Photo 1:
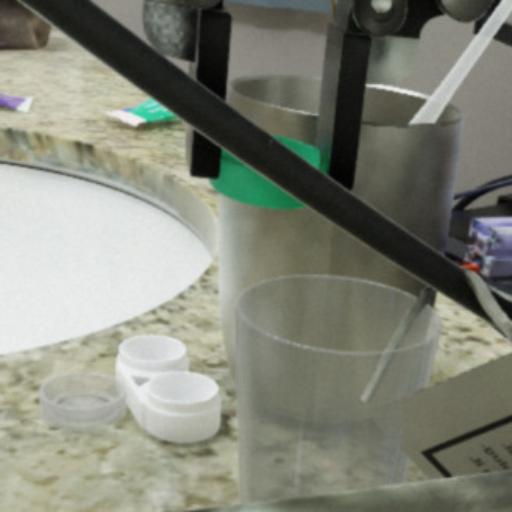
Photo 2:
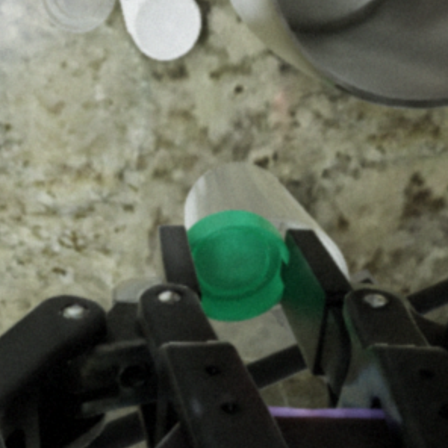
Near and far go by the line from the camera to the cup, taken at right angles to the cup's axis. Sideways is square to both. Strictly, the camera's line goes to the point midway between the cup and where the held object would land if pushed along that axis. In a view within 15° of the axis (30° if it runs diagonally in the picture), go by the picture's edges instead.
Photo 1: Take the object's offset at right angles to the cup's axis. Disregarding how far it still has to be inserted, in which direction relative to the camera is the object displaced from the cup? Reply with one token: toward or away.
away
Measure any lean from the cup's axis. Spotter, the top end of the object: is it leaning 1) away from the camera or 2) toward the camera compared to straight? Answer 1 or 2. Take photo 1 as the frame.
2
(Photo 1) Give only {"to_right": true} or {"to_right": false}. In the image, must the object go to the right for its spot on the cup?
{"to_right": true}
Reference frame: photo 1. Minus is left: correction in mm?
21 mm
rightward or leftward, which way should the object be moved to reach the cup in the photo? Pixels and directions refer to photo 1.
rightward
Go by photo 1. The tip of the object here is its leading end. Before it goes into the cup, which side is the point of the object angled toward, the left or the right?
It's angled toward the left.
